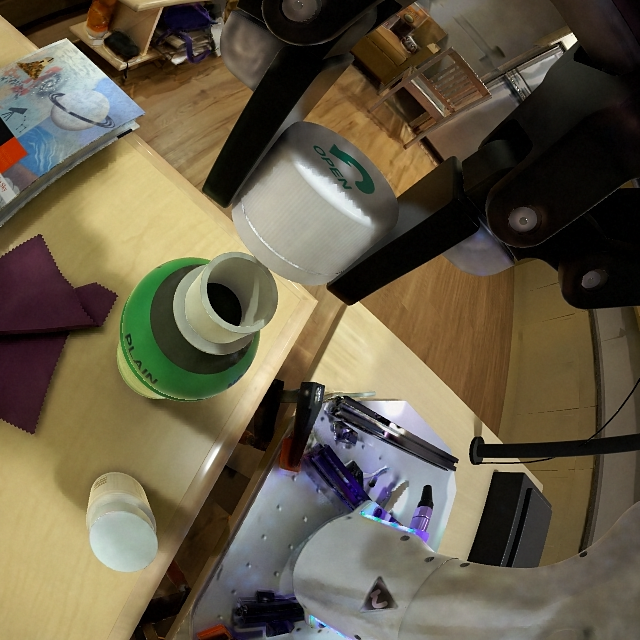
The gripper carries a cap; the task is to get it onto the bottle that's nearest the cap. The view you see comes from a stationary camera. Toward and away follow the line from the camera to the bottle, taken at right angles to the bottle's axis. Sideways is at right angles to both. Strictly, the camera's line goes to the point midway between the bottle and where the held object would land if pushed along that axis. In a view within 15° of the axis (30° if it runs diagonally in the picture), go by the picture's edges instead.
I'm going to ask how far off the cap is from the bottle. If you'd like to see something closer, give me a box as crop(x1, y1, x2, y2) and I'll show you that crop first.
crop(170, 80, 450, 360)
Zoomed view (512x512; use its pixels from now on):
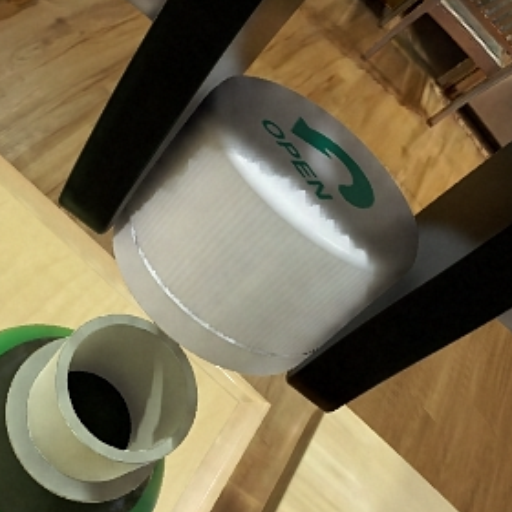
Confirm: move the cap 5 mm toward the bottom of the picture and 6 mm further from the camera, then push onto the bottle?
No. That move goes the wrong way. Tilt the cap's tail end 8° toward the bottom of the picture and 10° nearer to the camera, pivoting on its leading end. Shift the cap 5 mm toward the bottom of the picture and 6 mm nearer to the camera. Then guide it straight on.
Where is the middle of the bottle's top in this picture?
(130, 385)
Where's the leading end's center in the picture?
(222, 272)
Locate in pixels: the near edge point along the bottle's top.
(74, 434)
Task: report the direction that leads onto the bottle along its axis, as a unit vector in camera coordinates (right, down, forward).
[-0.60, 0.21, 0.78]
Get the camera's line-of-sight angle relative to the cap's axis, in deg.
54
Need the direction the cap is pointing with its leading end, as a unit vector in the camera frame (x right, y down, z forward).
[-0.60, 0.41, 0.69]
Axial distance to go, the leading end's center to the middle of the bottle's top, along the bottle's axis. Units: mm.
27 mm
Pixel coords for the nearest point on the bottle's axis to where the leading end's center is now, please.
(217, 323)
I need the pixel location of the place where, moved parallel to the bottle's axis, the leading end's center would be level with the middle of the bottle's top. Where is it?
(135, 343)
